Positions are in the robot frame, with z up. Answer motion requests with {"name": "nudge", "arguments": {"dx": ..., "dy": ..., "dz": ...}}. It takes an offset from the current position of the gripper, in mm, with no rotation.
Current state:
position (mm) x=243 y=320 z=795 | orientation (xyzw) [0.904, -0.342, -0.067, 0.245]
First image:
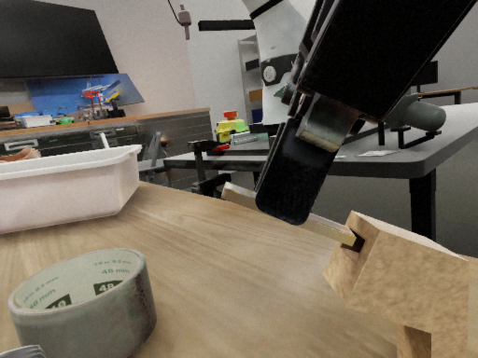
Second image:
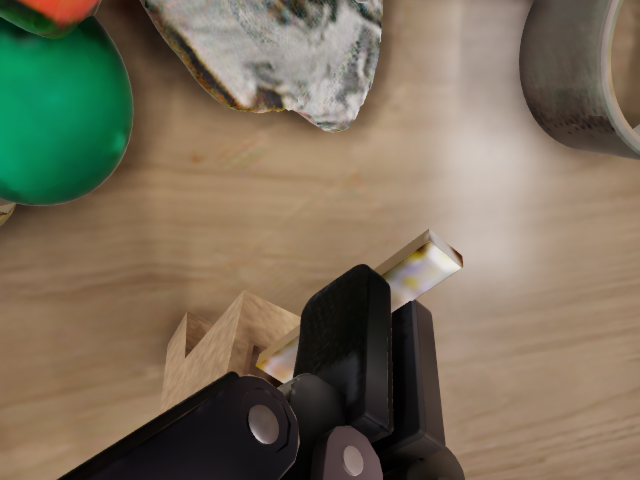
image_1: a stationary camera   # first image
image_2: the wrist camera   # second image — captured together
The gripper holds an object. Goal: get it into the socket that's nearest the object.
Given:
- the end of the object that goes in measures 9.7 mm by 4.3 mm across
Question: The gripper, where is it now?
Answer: x=243 y=320 z=795
